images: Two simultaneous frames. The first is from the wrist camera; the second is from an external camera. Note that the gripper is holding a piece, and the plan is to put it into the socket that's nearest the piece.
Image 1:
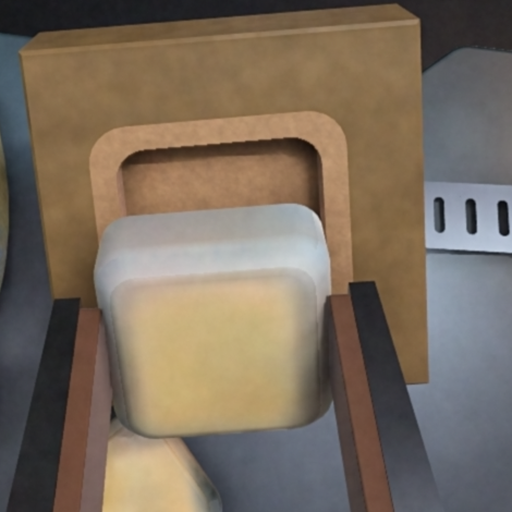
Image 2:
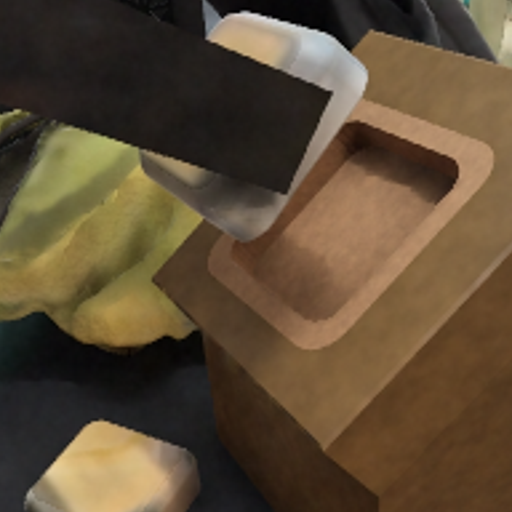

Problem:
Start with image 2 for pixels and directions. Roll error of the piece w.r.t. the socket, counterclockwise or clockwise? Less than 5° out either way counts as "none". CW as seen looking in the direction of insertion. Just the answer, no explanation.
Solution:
none
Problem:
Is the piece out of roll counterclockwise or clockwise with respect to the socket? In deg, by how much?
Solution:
0°
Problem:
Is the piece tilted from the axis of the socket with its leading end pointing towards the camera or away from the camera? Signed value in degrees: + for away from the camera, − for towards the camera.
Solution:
1
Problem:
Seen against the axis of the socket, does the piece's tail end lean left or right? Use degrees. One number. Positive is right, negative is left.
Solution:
-8
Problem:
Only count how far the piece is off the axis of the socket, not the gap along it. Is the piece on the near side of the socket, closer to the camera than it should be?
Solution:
No
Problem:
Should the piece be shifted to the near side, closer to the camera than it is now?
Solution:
Yes
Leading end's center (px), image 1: (217, 299)
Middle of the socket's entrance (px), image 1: (224, 240)
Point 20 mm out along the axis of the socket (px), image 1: (226, 293)
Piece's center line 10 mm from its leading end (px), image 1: (217, 342)
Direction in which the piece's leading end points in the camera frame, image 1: [0.00, -0.36, 0.93]
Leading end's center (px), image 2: (265, 139)
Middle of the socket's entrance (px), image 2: (334, 214)
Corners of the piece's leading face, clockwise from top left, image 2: (274, 38), (382, 73), (254, 254), (171, 191)
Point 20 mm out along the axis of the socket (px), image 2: (274, 148)
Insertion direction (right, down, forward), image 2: [0.65, 0.49, 0.58]
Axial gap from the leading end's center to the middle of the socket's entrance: 21.8 mm
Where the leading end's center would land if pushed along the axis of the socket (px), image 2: (329, 211)
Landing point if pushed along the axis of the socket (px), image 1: (216, 240)
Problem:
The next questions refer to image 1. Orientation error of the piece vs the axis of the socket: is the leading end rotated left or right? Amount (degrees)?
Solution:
0°
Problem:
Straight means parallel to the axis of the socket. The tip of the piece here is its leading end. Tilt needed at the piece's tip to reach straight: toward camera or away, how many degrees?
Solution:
Away, 8°
